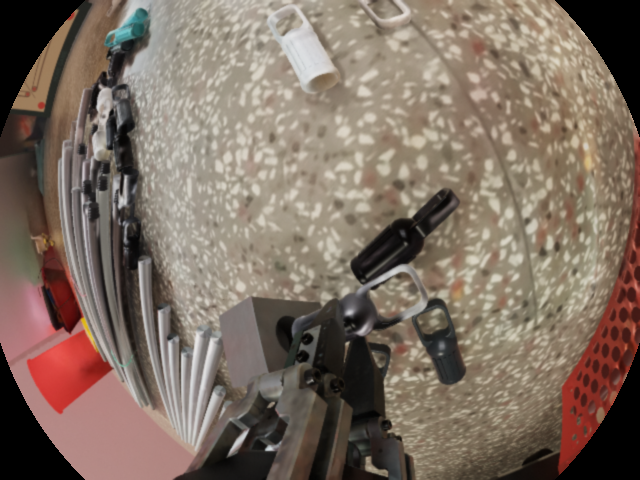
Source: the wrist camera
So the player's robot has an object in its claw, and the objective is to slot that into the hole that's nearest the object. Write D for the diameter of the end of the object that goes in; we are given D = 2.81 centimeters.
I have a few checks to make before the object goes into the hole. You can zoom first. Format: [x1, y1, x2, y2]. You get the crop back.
[250, 240, 470, 460]
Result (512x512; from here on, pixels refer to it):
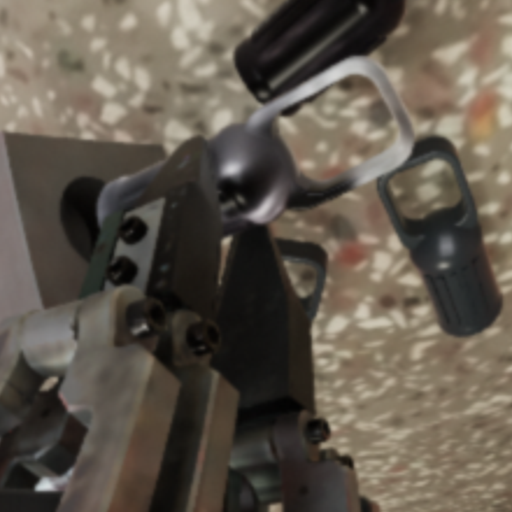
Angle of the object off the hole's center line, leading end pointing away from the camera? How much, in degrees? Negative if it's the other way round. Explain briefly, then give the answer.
If it were straight, the object would be seen about 51° from end-on
It's seen about 56° from end-on
Its tail end leans 56 - 51 = 5° farther from the camera, so its leading end points closer to the camera
Final answer: -5
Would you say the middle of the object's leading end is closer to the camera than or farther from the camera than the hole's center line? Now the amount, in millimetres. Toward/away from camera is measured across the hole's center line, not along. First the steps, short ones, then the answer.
Leading end at (129, 226), hole at (97, 221)
Gap along the axis ≈ 8.6 mm
Pushed straight in, it lands at (108, 234)
Its miss has a component of 4.2 px farther from the camera
Scale that way ≈ 2.26 px/mm
Offset = 4.2 / 2.26 = 1.9 mm
Final answer: Farther, 1.9 mm
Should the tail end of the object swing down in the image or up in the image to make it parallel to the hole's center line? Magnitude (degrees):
0°
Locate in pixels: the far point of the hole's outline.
(126, 210)
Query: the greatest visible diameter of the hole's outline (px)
96 px
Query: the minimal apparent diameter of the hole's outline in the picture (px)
65 px
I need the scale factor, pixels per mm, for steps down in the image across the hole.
3.4
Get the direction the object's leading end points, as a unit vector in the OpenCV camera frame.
[-0.79, 0.51, 0.34]
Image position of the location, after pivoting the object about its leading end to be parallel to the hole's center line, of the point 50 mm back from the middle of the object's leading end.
(279, 160)
